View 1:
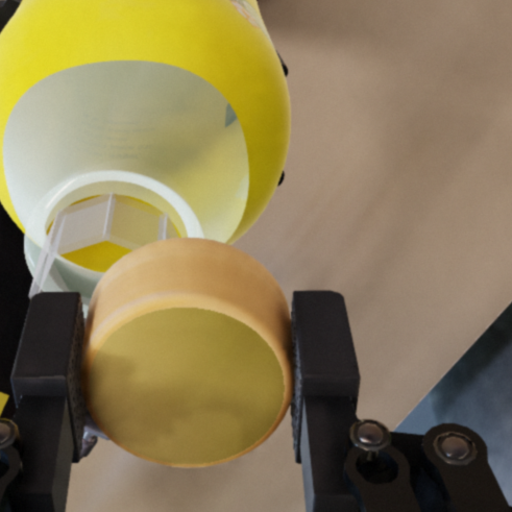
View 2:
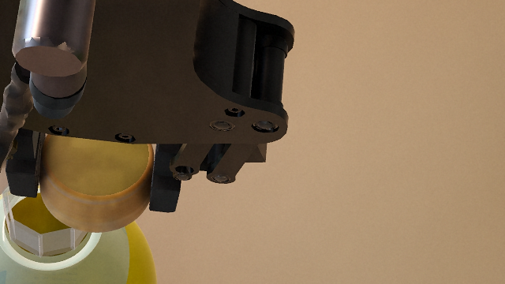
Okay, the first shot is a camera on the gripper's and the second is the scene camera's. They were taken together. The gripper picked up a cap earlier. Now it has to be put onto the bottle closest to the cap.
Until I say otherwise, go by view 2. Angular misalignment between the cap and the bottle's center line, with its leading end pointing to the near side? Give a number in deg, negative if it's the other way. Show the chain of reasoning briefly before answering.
If it were straight, the cap would be seen about 28° from end-on
It's seen about 33° from end-on
Its rear end leans 33 - 28 = 5° to the far side, so its leading end points to the near side
Answer: 5

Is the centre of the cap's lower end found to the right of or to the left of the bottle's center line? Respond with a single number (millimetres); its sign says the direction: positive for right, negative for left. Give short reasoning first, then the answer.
Leading end at [96, 185], bottle at [48, 197]
Gap along the axis ≈ 8.3 mm
Pushed straight on, it lands at [95, 198]
Its miss has a component of 47.7 px right
Scale that way ≈ 3.55 px/mm
Offset = 47.7 / 3.55 = 13.4 mm
Answer: 13.4

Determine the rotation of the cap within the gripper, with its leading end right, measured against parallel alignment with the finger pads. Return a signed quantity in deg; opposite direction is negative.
0

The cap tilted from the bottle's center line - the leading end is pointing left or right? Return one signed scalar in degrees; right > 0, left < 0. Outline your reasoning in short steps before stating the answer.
Leading end at [96, 185]
10 mm back along its center line: [97, 165]
If it were straight, that would be at [97, 168]
The difference has a component of 0.3 px right
At about 3.68 px/mm, that's 0.3 / 3.68 = 0.1 mm
Its rear end leans asin(0.1 / 10) = 1° that way, so its leading end points left
Answer: -1
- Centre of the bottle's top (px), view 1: [108, 299]
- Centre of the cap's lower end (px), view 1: [188, 324]
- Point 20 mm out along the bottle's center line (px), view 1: [96, 381]
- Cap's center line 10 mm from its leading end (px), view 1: [187, 362]
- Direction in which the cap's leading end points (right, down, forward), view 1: [0.04, -0.46, 0.89]
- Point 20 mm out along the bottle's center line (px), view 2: [47, 163]
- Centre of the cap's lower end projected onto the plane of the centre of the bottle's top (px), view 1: [189, 292]
